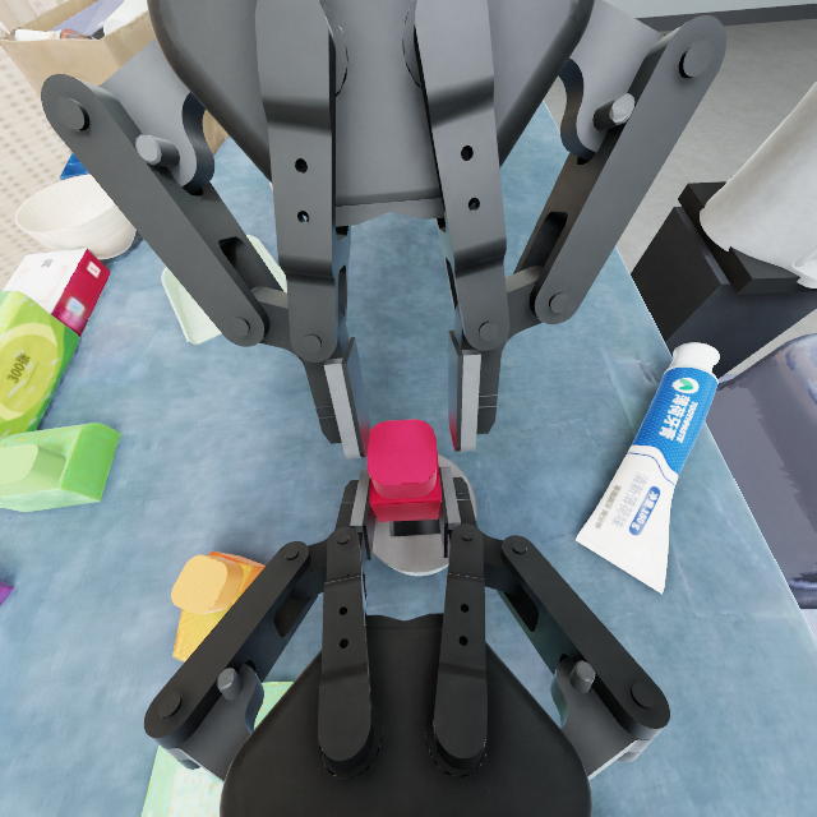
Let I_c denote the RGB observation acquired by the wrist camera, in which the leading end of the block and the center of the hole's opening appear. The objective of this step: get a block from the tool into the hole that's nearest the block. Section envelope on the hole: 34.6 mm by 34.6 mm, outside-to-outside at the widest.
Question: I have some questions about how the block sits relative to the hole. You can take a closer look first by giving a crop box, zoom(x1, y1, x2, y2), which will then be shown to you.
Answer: zoom(350, 420, 510, 580)
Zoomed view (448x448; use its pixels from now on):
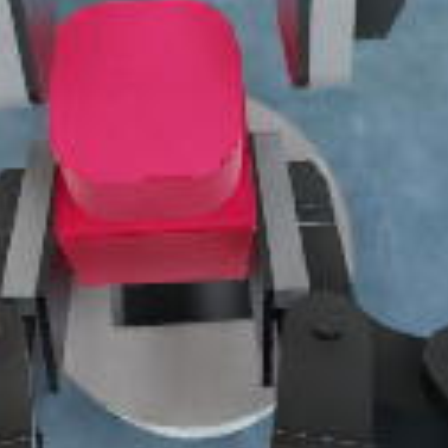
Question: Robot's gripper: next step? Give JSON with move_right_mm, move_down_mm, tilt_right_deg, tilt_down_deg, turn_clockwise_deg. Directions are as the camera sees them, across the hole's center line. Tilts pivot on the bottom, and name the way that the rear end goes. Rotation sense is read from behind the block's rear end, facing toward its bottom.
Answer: {"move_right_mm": 4.3, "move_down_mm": 1.2, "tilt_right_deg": -1, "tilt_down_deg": 2, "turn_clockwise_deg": 0}
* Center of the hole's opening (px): (186, 242)
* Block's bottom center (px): (160, 200)
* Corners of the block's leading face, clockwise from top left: (80, 128), (233, 119), (247, 278), (80, 288)
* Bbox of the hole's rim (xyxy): [107, 161, 270, 328]
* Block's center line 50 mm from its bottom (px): (147, 104)
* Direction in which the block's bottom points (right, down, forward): [0.04, 0.50, 0.87]
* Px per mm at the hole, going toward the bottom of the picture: 4.5
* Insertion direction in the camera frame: [0.04, 0.47, 0.88]
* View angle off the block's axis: 16 deg
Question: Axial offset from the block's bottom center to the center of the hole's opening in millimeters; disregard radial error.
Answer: Hard to tell when looking along the axis: probably 18 to 41 mm. A side view would help.
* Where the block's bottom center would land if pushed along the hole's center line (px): (167, 237)
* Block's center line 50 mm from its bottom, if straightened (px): (144, 114)
